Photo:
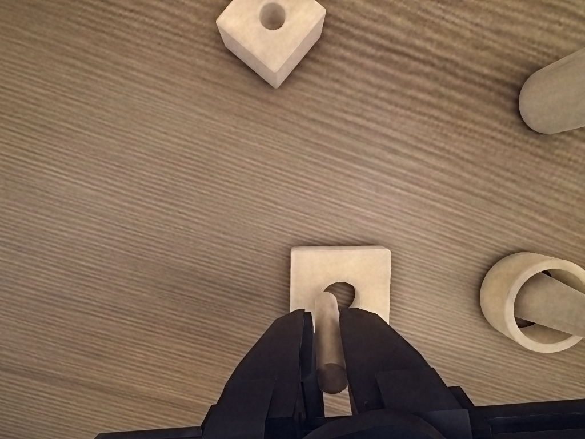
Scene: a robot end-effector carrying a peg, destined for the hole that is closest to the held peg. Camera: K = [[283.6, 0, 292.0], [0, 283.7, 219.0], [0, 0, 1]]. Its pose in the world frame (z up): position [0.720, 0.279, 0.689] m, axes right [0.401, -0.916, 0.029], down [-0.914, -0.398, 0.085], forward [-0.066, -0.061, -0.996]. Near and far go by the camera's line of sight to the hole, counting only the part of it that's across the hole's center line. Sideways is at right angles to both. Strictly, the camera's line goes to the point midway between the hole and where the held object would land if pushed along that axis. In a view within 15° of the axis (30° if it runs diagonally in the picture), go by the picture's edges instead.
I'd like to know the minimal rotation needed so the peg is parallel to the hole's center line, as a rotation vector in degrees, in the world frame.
[5, 6, 0]
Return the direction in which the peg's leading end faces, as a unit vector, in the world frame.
[0.10, -0.08, -0.99]
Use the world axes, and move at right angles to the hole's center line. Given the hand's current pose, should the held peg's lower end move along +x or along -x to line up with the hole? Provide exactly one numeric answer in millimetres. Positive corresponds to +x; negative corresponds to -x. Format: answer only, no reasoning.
1
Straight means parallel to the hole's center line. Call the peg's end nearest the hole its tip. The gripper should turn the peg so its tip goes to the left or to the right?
So the tip goes to the left.
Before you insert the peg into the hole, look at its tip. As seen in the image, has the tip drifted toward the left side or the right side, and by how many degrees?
The right side, 7 degrees
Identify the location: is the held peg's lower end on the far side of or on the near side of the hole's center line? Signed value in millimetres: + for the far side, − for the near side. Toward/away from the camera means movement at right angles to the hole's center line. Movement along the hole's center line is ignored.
-5
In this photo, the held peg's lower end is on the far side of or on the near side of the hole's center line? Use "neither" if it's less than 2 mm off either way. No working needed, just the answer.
Near side
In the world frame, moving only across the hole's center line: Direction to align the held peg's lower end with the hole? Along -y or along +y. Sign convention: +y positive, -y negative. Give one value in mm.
-7
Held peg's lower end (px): (326, 301)
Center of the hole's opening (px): (340, 302)
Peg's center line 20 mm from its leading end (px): (327, 326)
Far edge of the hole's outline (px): (348, 319)
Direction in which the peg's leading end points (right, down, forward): [0.09, -0.14, 0.99]
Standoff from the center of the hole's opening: 4 mm
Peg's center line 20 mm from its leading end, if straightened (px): (334, 322)
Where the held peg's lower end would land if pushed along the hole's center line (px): (324, 297)
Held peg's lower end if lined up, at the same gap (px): (342, 305)
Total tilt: 7°
